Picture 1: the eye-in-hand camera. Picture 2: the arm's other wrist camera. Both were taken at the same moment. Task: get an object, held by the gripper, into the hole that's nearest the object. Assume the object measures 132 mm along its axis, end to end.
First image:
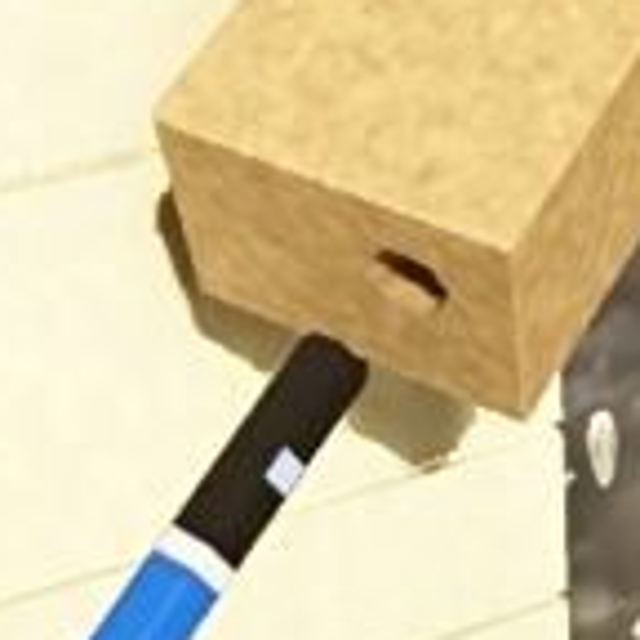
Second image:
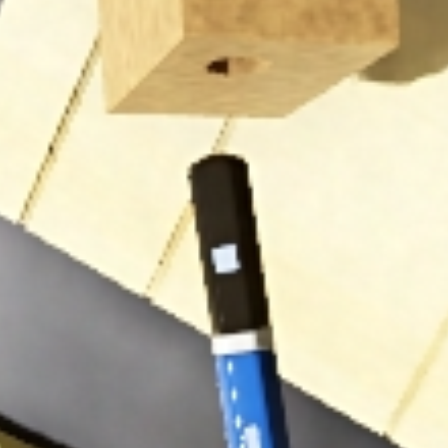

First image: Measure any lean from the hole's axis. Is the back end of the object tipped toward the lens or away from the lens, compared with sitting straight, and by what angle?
Away from the lens, 7°

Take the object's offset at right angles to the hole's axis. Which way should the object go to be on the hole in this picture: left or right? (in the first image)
right

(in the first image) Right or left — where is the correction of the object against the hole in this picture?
Right

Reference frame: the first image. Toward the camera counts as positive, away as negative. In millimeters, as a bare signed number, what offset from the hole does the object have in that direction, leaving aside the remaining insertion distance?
3.4

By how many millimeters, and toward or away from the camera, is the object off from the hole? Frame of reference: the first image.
3.4 mm toward the camera.

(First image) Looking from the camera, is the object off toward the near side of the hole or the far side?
Near side
